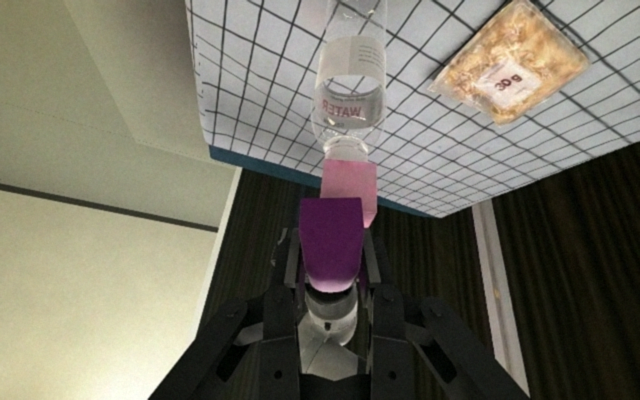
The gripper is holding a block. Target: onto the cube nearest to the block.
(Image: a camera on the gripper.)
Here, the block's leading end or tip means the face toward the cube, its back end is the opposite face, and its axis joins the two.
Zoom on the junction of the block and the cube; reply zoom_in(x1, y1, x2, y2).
zoom_in(260, 160, 400, 300)
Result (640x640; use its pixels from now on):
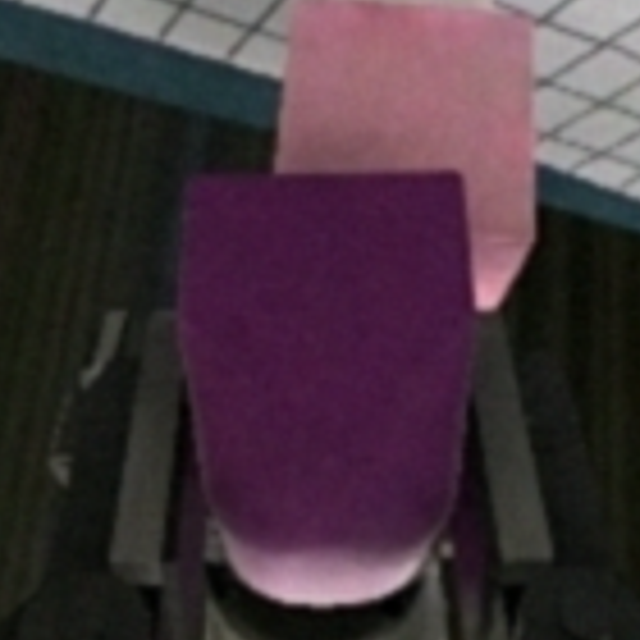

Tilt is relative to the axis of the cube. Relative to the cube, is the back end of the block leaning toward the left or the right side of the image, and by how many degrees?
Toward the right side, 7 degrees

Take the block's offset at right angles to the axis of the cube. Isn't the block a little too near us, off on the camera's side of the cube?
Yes

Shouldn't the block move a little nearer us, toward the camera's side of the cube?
No

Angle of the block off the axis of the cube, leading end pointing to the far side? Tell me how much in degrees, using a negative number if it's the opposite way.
4

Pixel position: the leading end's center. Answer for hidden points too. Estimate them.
(324, 283)

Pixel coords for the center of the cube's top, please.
(388, 279)

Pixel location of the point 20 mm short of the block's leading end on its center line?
(328, 432)

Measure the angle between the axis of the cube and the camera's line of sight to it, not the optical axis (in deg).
71

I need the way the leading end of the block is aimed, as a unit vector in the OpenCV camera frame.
[0.00, -0.88, 0.48]

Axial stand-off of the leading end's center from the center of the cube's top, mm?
4.2 mm

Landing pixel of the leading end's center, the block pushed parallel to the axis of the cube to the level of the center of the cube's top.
(327, 254)

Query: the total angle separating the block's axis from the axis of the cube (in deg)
8
